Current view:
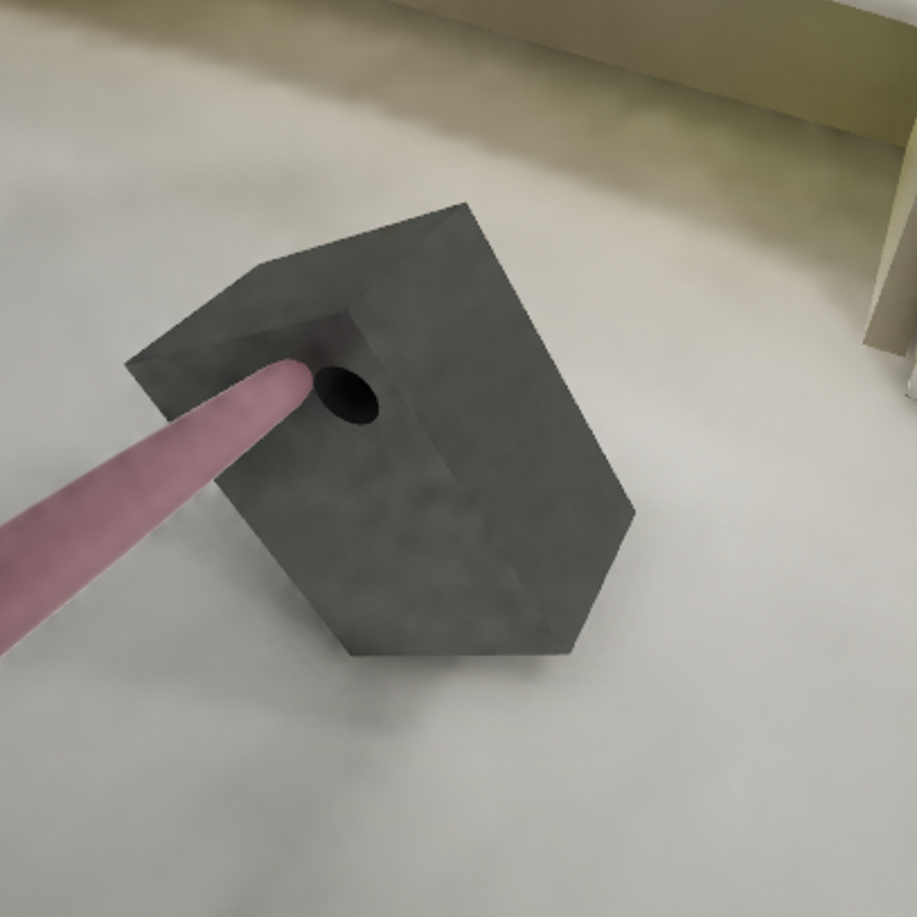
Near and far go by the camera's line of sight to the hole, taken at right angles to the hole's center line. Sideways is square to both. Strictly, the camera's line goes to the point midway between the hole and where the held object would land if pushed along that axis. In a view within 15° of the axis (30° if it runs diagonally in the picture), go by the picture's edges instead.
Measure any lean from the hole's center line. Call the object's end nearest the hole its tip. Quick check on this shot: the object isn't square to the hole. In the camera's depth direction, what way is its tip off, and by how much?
Toward the camera, 8°
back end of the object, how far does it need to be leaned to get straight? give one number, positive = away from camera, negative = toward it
-8°
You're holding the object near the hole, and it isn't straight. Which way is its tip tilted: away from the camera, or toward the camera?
toward
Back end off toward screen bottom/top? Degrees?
Toward screen top, 7°
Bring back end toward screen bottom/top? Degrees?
Toward screen bottom, 7°
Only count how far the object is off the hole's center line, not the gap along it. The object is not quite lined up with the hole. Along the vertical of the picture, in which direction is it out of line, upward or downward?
Upward
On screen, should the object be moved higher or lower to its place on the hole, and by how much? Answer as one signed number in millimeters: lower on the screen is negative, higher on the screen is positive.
-5 mm
